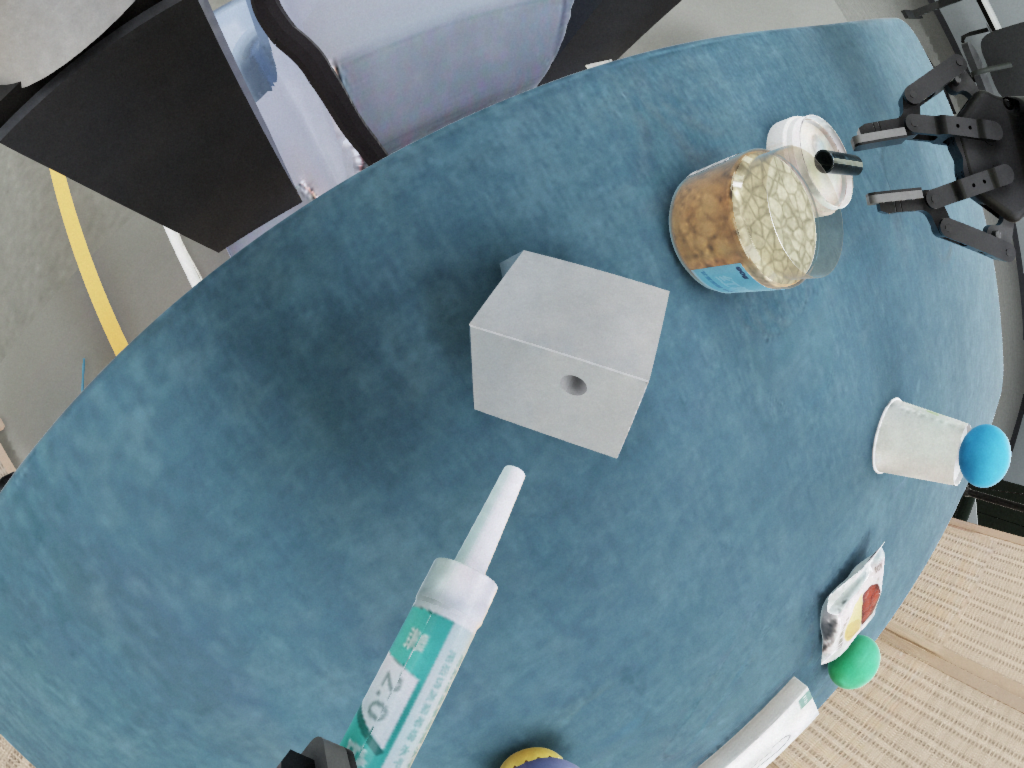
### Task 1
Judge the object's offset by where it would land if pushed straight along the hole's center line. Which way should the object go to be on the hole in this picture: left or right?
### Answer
right
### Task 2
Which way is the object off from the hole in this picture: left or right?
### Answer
left
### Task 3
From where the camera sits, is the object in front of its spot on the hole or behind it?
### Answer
behind
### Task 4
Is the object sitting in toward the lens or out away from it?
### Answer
out
